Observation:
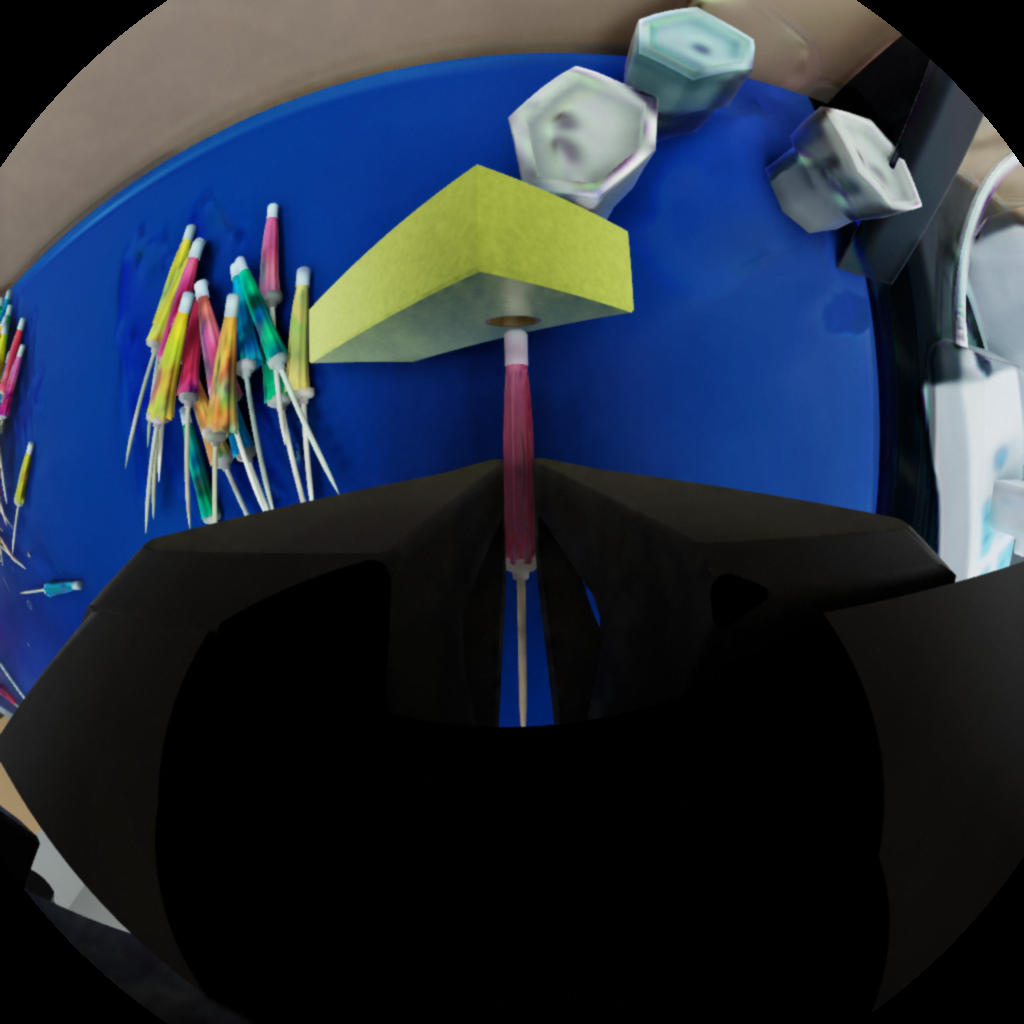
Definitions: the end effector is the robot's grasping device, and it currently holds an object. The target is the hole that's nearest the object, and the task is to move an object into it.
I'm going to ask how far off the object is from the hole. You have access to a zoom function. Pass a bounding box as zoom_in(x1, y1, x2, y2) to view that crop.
zoom_in(430, 290, 610, 470)
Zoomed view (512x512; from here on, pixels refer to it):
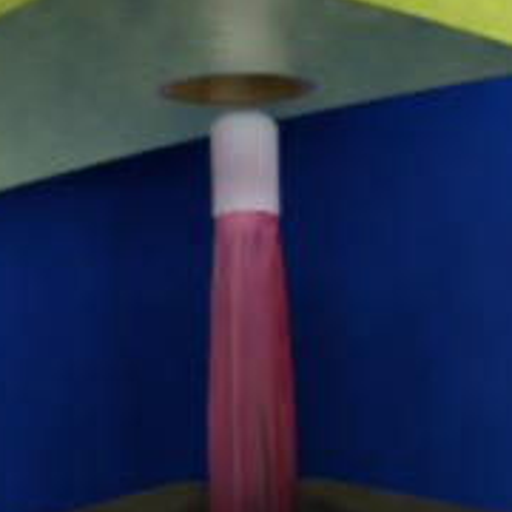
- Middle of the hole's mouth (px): [236, 89]
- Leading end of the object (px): [243, 113]
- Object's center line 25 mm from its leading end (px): [250, 433]
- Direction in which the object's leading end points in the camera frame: [-0.02, -0.99, -0.16]
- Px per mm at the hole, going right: 13.3
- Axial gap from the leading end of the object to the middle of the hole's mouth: 2 mm
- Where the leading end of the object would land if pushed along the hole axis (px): [243, 93]
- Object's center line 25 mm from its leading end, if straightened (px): [253, 432]
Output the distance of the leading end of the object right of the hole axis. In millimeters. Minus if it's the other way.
0
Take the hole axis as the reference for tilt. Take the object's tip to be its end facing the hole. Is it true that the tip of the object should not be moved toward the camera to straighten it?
No
